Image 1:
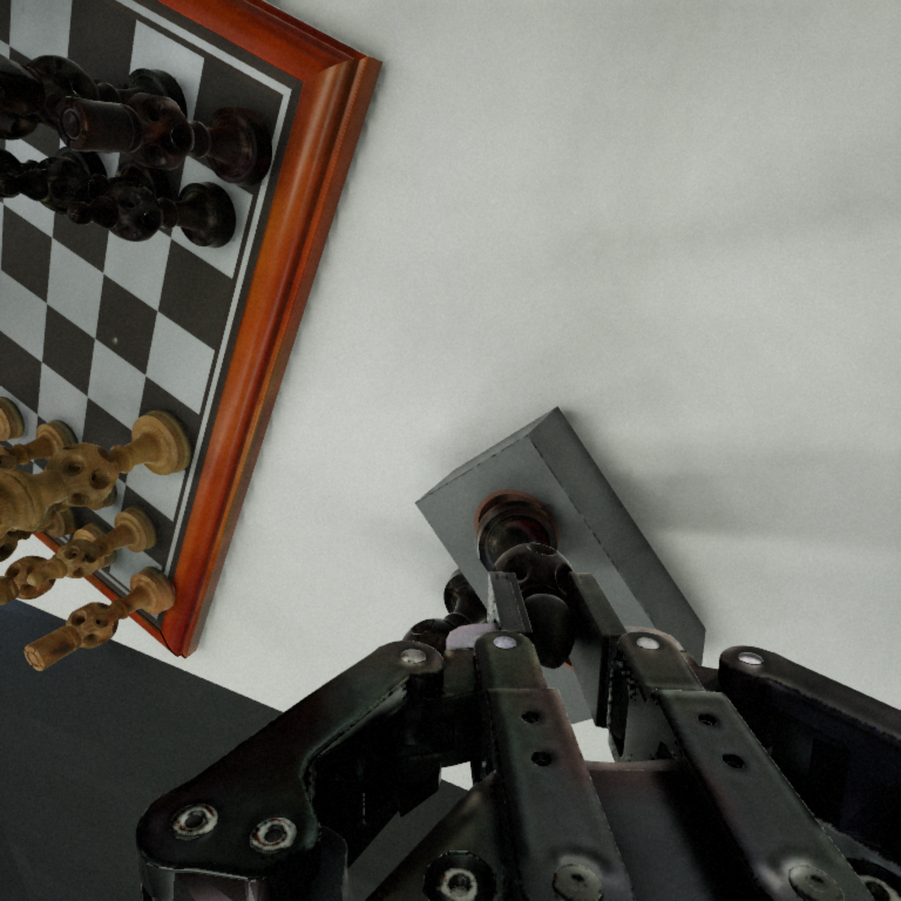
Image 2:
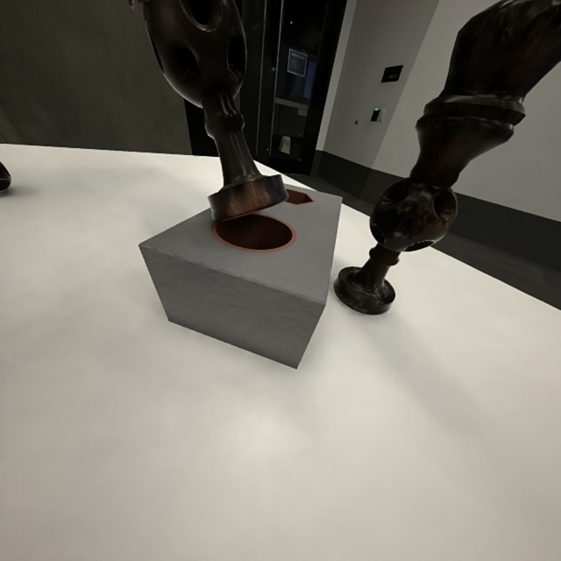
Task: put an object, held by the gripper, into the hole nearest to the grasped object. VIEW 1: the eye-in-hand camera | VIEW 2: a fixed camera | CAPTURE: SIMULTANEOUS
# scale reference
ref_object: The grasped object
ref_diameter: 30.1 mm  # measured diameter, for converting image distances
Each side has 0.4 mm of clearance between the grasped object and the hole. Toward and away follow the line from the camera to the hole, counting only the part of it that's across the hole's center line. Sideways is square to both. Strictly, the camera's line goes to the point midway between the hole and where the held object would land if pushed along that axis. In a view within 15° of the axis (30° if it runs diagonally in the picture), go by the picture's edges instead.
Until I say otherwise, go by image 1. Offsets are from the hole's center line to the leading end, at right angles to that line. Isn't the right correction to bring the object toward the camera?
No
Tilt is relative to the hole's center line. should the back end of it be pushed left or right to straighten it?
left
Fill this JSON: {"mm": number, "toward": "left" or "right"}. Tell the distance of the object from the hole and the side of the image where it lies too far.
{"mm": 1.7, "toward": "right"}
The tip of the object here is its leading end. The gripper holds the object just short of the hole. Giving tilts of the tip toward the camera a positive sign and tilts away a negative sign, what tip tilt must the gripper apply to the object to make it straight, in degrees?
+23°
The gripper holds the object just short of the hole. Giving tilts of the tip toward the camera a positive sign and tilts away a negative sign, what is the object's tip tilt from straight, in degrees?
-23°
